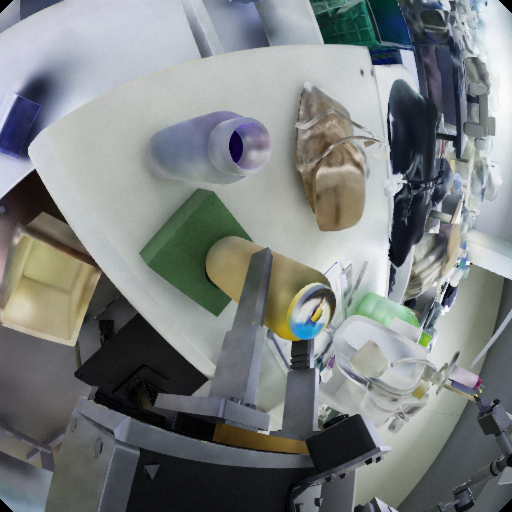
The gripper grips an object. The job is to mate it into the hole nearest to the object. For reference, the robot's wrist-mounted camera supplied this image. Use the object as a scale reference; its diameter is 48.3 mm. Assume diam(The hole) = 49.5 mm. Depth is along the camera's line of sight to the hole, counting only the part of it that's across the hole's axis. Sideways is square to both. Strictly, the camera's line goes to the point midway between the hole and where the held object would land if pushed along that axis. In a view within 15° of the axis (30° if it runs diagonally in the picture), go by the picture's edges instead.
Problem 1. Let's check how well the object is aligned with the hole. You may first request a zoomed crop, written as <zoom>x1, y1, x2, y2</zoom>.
<zoom>130, 140, 350, 360</zoom>
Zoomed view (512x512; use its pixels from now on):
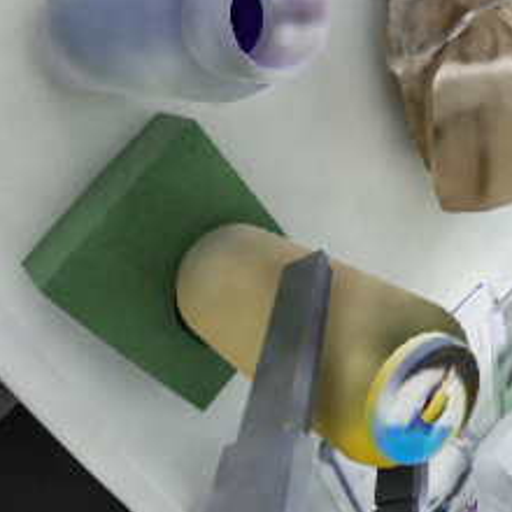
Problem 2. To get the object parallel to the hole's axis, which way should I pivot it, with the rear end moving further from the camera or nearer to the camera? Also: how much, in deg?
Further, 10 degrees
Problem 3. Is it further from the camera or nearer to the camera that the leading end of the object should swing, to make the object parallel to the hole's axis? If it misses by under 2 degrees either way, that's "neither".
Nearer
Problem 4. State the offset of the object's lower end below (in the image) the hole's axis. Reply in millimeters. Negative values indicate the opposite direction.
-4
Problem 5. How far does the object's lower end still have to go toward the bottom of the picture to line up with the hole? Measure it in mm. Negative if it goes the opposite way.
4
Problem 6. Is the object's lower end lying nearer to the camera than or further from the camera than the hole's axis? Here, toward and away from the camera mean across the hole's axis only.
Nearer
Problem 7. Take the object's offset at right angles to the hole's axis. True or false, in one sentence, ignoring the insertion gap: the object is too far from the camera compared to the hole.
False, it is not too far from the camera.
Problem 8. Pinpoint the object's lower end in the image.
(230, 282)
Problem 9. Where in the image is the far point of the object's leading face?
(271, 309)
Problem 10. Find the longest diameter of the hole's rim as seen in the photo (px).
120 px
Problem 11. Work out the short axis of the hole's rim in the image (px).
93 px
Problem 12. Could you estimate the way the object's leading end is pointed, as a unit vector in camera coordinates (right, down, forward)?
[-0.51, -0.24, 0.83]
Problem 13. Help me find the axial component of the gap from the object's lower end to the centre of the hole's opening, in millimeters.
5 mm
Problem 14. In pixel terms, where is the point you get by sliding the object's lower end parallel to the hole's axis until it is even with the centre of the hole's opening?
(224, 278)
